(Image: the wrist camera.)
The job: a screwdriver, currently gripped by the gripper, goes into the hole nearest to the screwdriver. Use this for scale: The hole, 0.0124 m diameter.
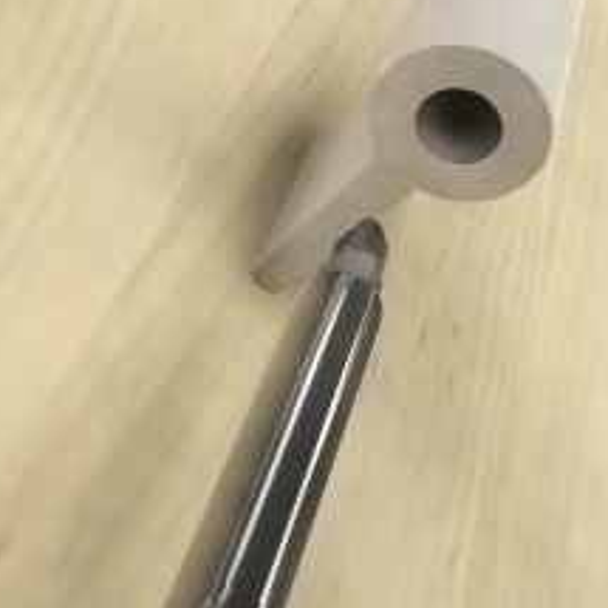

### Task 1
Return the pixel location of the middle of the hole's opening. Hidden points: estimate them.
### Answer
(458, 126)

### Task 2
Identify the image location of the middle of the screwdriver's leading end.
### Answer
(370, 225)

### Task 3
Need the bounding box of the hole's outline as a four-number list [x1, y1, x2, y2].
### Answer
[414, 88, 503, 163]

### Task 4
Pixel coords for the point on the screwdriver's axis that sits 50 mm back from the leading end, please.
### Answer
(247, 544)

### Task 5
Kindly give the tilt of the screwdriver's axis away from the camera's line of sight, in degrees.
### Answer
39.1°

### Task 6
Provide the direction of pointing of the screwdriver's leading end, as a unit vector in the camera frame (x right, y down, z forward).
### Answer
[0.29, -0.59, 0.75]

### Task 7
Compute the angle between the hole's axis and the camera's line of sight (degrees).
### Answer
33.4°

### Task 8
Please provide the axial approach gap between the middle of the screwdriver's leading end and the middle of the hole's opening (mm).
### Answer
28 mm

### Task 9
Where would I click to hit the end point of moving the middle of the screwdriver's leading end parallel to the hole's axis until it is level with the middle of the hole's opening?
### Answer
(417, 109)

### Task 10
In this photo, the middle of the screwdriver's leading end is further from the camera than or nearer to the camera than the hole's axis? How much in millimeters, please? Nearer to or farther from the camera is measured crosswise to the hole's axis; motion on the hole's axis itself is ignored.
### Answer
0 mm

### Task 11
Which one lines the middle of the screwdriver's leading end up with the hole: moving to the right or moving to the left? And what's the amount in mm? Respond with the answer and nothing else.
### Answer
right, 6 mm

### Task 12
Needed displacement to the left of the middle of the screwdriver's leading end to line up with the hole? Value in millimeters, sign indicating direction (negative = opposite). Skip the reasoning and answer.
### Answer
-6

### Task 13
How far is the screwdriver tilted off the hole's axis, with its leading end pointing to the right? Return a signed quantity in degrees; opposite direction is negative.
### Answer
-0.3
